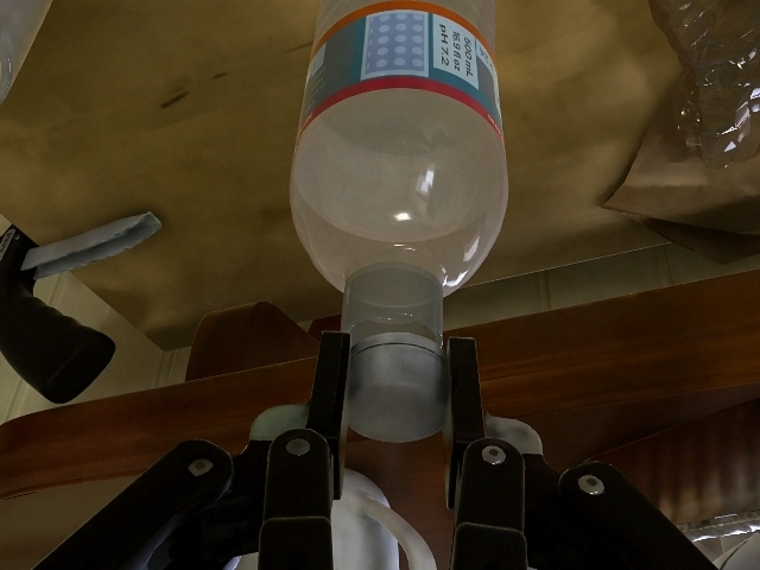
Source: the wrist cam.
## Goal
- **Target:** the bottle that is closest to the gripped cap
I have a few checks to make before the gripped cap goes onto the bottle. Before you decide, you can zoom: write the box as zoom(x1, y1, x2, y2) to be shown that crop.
zoom(320, 270, 500, 450)
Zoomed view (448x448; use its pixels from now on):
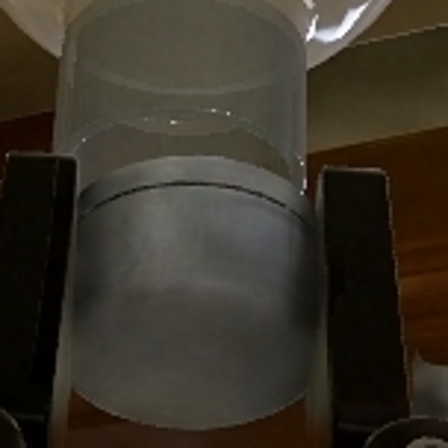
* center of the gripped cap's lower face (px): (192, 236)
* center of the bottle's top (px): (177, 181)
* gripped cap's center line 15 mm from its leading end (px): (190, 360)
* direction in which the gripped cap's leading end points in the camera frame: [0.03, -0.73, 0.69]
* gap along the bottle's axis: 4.7 mm
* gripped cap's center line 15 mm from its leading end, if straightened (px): (186, 369)
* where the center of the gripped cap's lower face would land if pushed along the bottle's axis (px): (193, 196)
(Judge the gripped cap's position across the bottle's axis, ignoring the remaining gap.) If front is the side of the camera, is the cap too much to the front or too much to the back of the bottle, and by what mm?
Too much to the back, 2.6 mm.
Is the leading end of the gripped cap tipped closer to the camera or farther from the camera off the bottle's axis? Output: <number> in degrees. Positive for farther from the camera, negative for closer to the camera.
6
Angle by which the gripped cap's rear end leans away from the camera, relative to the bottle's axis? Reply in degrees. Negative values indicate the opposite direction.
-6
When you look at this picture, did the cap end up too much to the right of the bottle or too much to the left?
right
